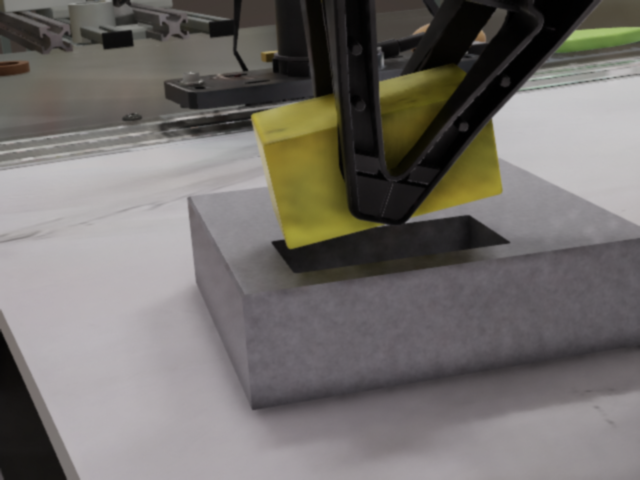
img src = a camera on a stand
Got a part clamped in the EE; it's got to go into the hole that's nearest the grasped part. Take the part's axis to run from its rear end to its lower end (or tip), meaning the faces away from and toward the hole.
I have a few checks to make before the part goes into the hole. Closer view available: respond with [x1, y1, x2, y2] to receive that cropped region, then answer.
[180, 0, 560, 380]
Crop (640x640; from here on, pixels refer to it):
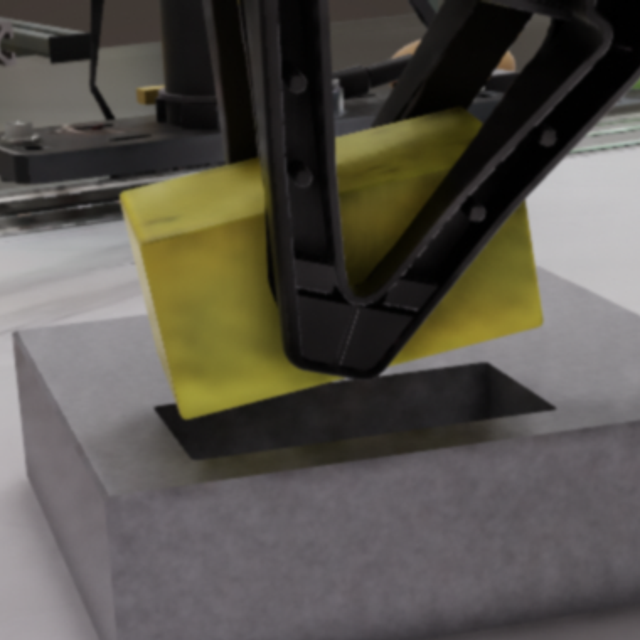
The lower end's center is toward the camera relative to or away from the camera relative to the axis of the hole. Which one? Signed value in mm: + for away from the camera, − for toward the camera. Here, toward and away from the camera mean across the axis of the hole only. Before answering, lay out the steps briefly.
Lower end at (344, 342), hole at (350, 407)
Gap along the axis ≈ 10.3 mm
Pushed straight in, it lands at (347, 403)
Its miss has a component of 4.4 px away from the camera
Scale that way ≈ 1.82 px/mm
Offset = 4.4 / 1.82 = 2.4 mm
So: 2.4
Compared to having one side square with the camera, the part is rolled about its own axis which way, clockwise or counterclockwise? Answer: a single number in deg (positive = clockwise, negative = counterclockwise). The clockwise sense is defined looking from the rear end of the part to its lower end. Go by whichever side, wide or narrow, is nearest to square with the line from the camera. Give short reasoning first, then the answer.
Across its lower end, its midline runs from (169, 387) to (516, 296)
Square to the camera, that would run from (167, 377) to (523, 306)
So it's rolled about 9° counterclockwise
So: -9
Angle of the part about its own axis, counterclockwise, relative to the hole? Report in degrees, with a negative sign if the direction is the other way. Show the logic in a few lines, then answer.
Across its lower end, its midline runs from (169, 387) to (516, 296)
Matched to the hole, that would run from (172, 393) to (511, 292)
So it's rolled about 5° clockwise
So: -5
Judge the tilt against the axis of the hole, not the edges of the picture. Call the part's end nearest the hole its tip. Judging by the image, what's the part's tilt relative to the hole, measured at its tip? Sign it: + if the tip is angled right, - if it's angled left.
8°
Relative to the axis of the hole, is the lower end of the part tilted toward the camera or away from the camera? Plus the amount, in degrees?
away, 8°
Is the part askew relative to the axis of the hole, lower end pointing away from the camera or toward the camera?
away
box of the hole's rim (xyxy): [152, 361, 559, 461]
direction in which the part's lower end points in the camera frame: [0.20, 0.89, 0.40]
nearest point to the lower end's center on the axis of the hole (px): (346, 345)
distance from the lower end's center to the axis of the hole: 2.4 mm
